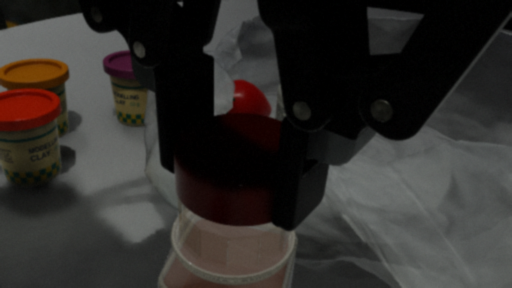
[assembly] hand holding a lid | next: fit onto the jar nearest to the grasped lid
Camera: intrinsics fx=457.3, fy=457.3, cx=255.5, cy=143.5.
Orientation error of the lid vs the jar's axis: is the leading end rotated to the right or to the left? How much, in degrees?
right, 0.9°
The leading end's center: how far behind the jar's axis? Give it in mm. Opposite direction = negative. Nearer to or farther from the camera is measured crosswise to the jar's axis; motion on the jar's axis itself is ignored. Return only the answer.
7.6
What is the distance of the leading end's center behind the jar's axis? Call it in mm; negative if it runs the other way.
7.6
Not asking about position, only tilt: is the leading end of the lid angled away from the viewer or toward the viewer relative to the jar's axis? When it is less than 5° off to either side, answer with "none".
none
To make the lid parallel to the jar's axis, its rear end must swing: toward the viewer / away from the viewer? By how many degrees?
away, 2.9°
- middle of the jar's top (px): (235, 201)
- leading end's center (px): (241, 180)
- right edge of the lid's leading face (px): (306, 183)
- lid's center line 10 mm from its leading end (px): (242, 156)
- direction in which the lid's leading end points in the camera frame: [-0.05, 0.84, 0.55]
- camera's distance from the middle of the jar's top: 15.0 cm
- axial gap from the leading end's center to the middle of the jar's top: 2.8 mm
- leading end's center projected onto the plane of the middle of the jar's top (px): (240, 187)
